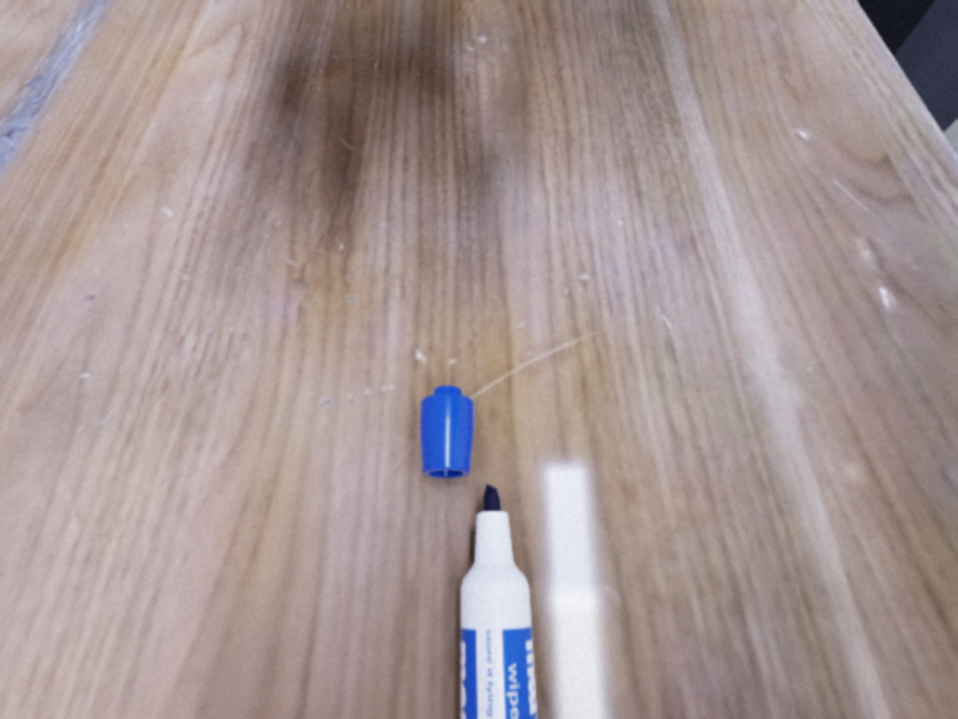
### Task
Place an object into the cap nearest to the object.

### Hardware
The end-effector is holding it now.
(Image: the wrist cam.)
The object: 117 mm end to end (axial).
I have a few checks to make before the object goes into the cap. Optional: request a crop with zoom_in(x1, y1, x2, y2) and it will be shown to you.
zoom_in(420, 410, 610, 600)
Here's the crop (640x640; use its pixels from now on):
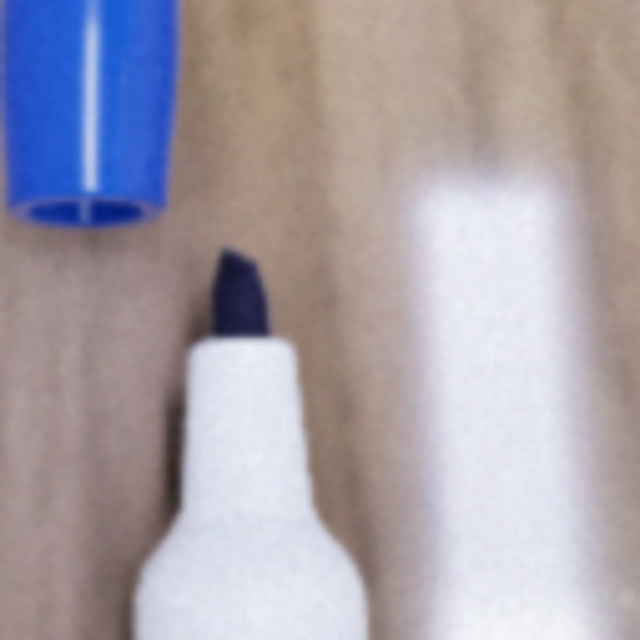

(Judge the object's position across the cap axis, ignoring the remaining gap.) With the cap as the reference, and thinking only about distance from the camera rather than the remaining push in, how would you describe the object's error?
Closer to the camera than the target

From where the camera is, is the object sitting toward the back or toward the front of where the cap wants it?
front

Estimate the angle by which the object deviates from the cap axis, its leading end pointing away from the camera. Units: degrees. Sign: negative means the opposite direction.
1
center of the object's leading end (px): (231, 243)
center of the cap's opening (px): (86, 213)
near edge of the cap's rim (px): (83, 200)
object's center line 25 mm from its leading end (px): (241, 561)
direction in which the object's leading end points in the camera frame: [-0.02, -0.89, 0.45]
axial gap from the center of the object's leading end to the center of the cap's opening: 5 mm
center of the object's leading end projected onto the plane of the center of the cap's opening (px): (230, 190)
